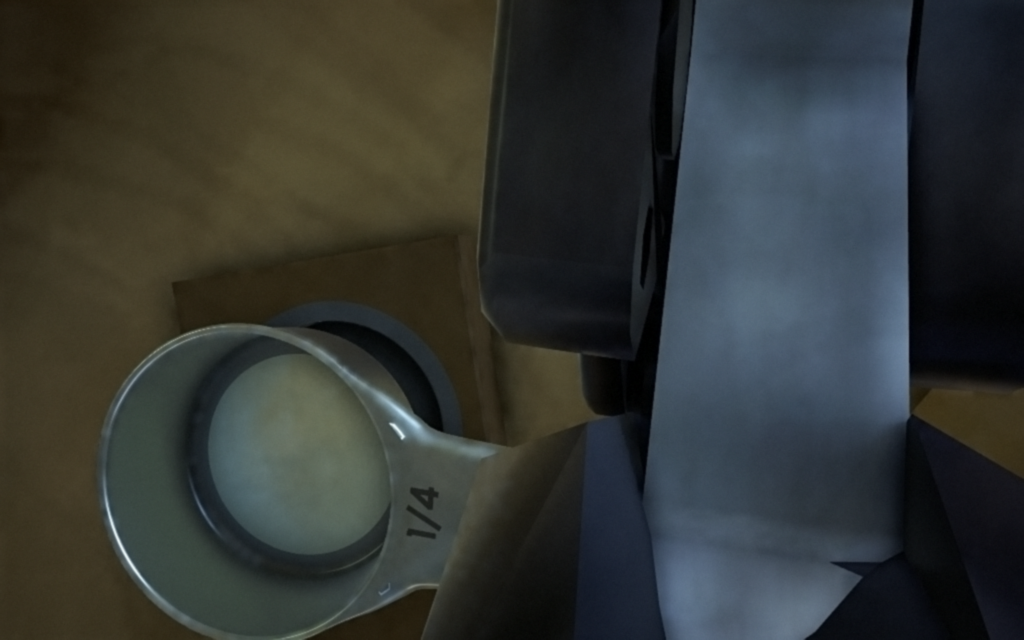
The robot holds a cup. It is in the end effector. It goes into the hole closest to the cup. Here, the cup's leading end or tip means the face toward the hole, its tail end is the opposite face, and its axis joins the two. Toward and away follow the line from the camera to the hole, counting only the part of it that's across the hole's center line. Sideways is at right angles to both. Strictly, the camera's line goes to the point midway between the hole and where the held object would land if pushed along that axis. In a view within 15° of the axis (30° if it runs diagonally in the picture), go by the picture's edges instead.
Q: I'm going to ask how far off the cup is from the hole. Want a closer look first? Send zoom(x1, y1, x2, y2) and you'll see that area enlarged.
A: zoom(120, 140, 620, 640)
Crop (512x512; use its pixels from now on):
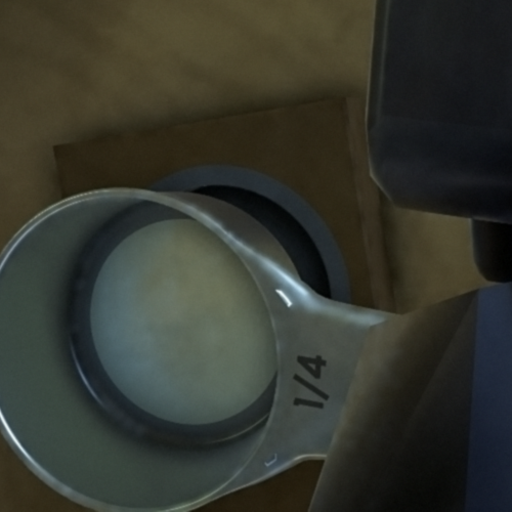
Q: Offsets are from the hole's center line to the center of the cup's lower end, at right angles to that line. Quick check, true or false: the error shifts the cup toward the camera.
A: True
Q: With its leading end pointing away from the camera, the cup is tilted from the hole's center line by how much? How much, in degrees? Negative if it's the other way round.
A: +0.5
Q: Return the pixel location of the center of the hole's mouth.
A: (221, 298)
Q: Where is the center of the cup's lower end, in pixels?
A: (187, 321)
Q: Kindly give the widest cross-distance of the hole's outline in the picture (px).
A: 228
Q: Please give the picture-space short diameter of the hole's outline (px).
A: 210
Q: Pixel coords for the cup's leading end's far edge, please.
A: (85, 376)
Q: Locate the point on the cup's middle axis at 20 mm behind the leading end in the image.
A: (139, 347)
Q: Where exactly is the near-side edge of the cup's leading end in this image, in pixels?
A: (295, 263)
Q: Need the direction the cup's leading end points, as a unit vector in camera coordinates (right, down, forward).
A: [0.19, -0.08, 0.98]
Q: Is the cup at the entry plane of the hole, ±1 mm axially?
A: No
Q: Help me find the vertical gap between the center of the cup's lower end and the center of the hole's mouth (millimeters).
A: 36.2
